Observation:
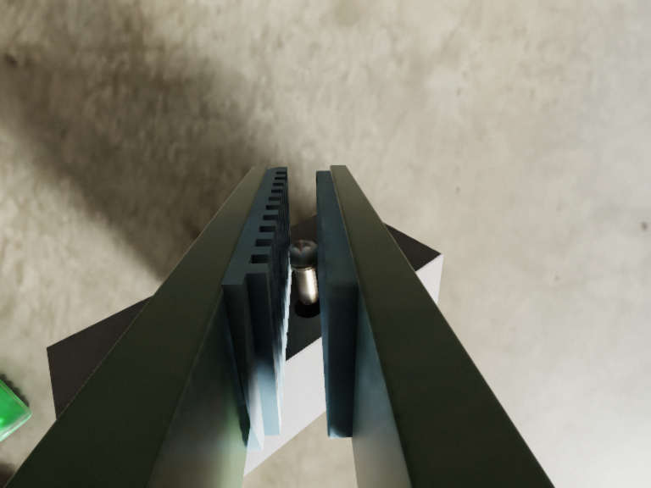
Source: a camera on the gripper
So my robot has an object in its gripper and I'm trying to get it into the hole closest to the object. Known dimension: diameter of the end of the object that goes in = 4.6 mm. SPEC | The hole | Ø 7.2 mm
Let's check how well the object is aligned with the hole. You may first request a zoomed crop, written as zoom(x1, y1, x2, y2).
zoom(250, 210, 370, 330)
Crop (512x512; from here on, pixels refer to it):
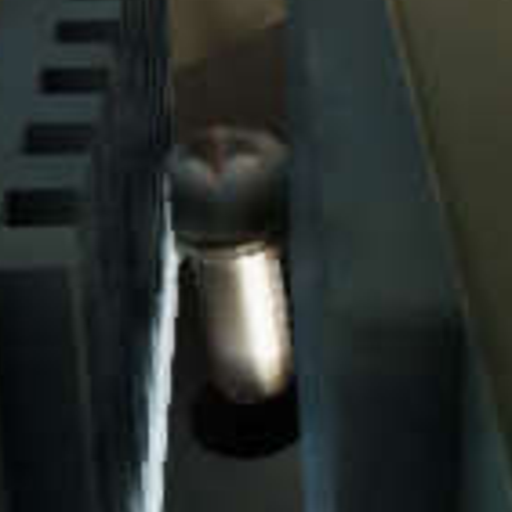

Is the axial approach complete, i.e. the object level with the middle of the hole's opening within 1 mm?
Yes

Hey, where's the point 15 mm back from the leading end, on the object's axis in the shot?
(220, 170)

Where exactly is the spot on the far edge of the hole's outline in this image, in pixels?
(243, 366)

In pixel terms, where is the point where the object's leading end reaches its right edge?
(295, 369)

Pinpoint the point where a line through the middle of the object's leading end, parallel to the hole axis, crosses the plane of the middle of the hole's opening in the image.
(256, 384)

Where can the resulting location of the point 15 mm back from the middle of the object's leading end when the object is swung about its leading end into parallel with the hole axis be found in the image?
(218, 172)

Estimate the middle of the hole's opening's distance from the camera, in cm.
8.7 cm

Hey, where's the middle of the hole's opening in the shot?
(251, 411)

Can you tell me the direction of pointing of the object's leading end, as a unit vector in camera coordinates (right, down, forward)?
[0.09, 0.80, 0.59]

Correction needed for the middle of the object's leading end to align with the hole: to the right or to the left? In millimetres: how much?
Left, 1 mm

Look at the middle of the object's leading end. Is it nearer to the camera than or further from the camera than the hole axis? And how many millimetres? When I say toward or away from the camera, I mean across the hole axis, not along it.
Further, 2 mm

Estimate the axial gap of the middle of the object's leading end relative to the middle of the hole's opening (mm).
1 mm

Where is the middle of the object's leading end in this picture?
(254, 376)
